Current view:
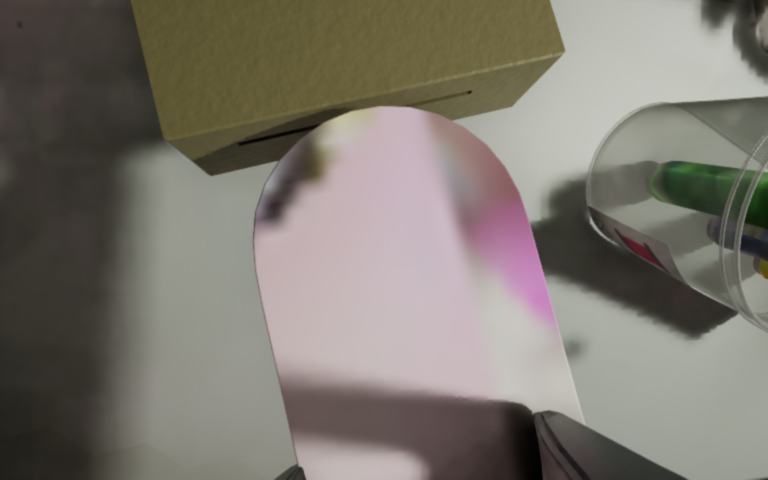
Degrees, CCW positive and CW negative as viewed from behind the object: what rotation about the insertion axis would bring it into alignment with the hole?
-5°
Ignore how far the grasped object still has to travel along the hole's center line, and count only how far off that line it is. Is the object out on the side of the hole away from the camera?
No
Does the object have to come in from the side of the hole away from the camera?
No
